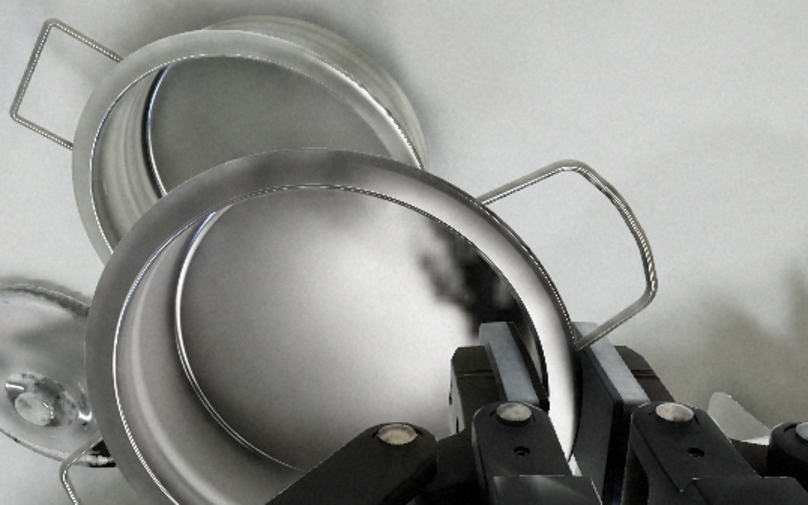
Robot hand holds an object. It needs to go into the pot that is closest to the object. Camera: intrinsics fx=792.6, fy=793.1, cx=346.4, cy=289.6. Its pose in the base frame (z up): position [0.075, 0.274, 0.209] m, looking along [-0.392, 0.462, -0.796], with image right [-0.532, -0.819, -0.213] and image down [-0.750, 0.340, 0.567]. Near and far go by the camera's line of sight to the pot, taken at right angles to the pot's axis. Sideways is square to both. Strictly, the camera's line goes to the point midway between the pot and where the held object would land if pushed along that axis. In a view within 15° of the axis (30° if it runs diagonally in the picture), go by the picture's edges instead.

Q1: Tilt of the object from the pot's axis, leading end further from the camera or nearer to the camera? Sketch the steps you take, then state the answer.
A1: Leading end at (345, 334)
30 mm back along its center line: (323, 398)
If it were straight, that would be at (312, 426)
The difference has a component of 25.9 px nearer to the camera
At about 3.57 px/mm, that's 25.9 / 3.57 = 7.3 mm
Its back end leans asin(7.3 / 30) = 14° that way, so its leading end points further from the camera
=> further
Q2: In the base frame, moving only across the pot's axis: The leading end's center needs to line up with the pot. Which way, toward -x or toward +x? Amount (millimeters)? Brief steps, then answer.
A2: Move to the right ≈ -33.5 mm, along [-0.83, -0.56, 0.00]
Move further from the camera ≈ 4.5 mm, along [-0.56, 0.83, 0.00]
x: -33.5 × -0.83 + 4.5 × -0.56 = 25.3 mm
=> +x, 25.3 mm
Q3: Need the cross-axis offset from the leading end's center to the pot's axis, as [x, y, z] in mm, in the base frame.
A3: [25.4, 22.4, 0.0]
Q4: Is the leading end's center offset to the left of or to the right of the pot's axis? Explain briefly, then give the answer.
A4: Leading end at (345, 334), pot at (247, 220)
Gap along the axis ≈ 29.7 mm
Pushed straight in, it lands at (369, 264)
Its miss has a component of 129.1 px to the right
Scale that way ≈ 3.85 px/mm
Offset = 129.1 / 3.85 = 33.5 mm
=> right
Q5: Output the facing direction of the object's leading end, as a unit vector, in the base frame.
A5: [-0.16, 0.19, -0.97]
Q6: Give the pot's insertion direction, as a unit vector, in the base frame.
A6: [0.00, 0.00, -1.00]
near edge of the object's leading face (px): (431, 175)
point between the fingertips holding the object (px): (534, 368)
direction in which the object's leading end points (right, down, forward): [0.14, -0.37, 0.92]
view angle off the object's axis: 26 degrees
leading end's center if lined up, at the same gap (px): (207, 284)
